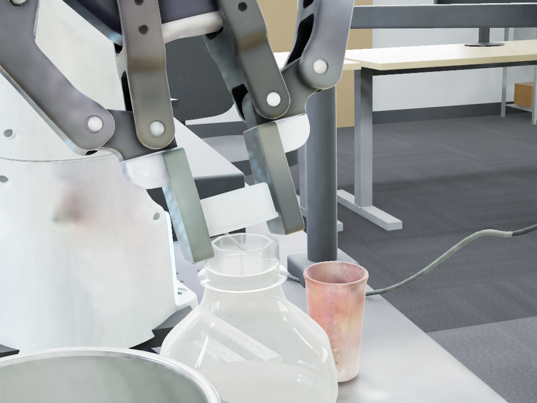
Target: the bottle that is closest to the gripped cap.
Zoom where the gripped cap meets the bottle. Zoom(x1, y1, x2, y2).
zoom(200, 160, 320, 280)
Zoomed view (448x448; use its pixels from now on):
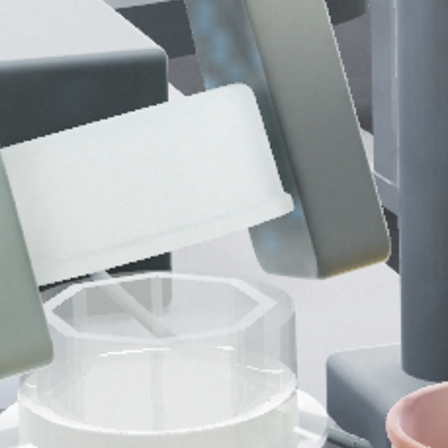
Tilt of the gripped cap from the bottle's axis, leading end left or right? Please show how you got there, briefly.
Leading end at (144,250)
10 mm back along its center line: (114,143)
If it were straight, that would be at (140,142)
The difference has a component of 26.1 px left
At about 11.2 px/mm, that's 26.1 / 11.2 = 2.3 mm
Its rear end leans asin(2.3 / 10) = 13° that way, so its leading end points right
So: Right
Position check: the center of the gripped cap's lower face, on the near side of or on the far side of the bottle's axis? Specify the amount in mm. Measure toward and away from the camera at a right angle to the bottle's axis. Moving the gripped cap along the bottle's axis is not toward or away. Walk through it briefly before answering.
Leading end at (144,250), bottle at (155,307)
Gap along the axis ≈ 5.3 mm
Pushed straight on, it lands at (147,306)
Its miss has a component of 1.0 px to the far side
Scale that way ≈ 3.3 px/mm
Offset = 1.0 / 3.3 = 0.3 mm
So: 0.3 mm to the far side
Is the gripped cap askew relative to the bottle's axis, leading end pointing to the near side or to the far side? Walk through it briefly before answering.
If it were straight, the gripped cap would be seen about 74° from end-on
It's seen about 87° from end-on
Its rear end leans 87 - 74 = 13° to the far side, so its leading end points to the near side
So: Near side
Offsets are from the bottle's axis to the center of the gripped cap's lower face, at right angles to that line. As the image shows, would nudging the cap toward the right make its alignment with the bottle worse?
No
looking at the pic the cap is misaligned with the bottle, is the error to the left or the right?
to the left
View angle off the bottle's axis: 73 deg
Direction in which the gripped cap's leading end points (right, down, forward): [0.27, 0.96, 0.03]
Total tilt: 19 deg
